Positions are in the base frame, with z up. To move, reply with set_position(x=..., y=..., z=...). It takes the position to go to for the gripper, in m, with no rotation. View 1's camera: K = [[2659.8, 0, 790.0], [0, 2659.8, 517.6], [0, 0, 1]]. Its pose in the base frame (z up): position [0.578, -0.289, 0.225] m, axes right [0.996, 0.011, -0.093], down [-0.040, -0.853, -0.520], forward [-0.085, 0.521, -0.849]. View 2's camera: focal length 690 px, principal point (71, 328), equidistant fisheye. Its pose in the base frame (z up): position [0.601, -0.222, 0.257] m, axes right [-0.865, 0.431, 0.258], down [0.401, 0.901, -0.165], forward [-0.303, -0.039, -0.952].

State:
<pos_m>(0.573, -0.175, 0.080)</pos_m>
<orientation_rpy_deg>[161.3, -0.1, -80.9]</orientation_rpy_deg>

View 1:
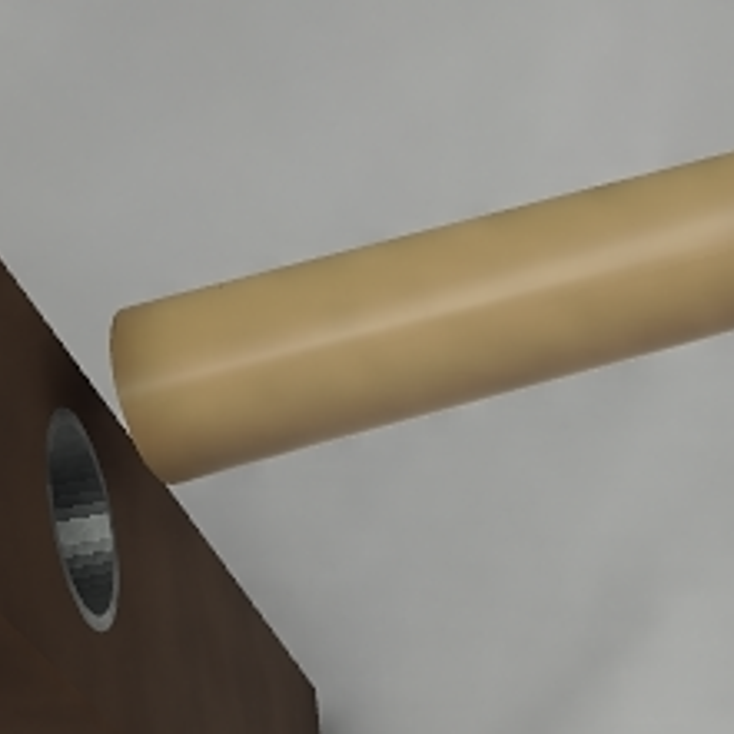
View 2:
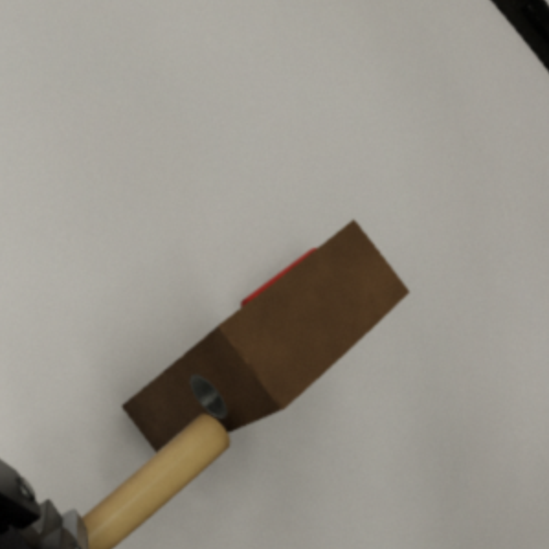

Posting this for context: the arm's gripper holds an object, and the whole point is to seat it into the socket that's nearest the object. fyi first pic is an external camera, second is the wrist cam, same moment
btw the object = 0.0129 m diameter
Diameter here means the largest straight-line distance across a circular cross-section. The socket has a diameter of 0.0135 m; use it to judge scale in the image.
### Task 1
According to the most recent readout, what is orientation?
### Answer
[161.3, -0.1, -80.9]

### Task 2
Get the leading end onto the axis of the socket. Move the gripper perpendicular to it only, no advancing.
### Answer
set_position(x=0.574, y=-0.184, z=0.080)
